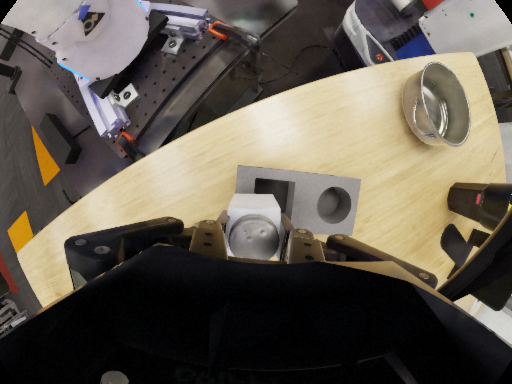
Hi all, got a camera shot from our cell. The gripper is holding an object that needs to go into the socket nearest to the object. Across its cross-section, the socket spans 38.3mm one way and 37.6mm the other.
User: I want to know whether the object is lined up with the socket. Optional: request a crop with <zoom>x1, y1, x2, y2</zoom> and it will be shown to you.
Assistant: <zoom>180, 150, 310, 280</zoom>
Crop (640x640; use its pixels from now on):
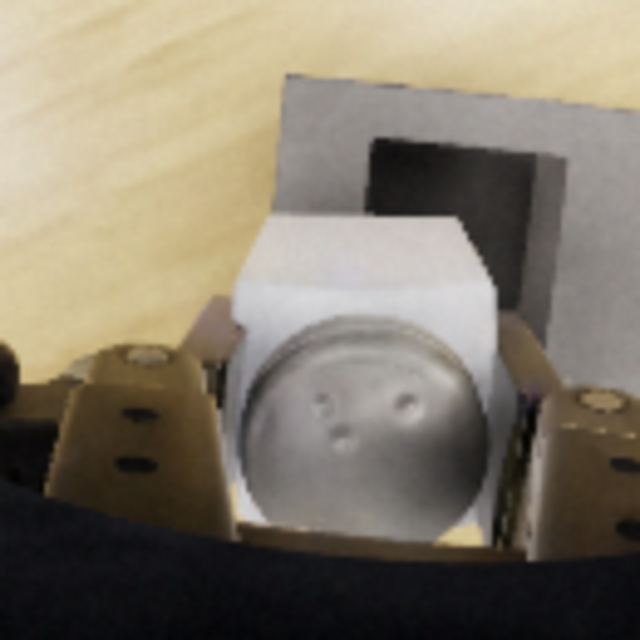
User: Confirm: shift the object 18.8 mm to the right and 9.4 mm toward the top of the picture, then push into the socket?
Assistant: Not yet. Tilt the object's rear end 2° toward the top of the picture, pivoting on its leading end. Roll it 5° clockwise, as seen from its rear end. Then make that move, and push it straight in.
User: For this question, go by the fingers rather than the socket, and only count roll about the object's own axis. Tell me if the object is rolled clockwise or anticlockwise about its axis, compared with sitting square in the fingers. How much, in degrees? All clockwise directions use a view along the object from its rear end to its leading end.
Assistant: 6° anticlockwise
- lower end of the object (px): [361, 310]
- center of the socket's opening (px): [460, 247]
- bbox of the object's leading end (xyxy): [266, 213, 459, 401]
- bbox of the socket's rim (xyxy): [352, 136, 569, 352]
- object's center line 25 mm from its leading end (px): [362, 352]
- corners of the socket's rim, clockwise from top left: [371, 136], [569, 156], [545, 352], [352, 336]
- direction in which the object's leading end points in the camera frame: [-0.01, -0.16, 0.99]
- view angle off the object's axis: 15°
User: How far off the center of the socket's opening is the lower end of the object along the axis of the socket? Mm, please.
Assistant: Unclear from nearly end-on: probably 9 to 29 mm. A look from the side would settle it.
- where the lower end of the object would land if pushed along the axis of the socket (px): [361, 296]
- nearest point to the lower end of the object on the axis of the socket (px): [466, 257]
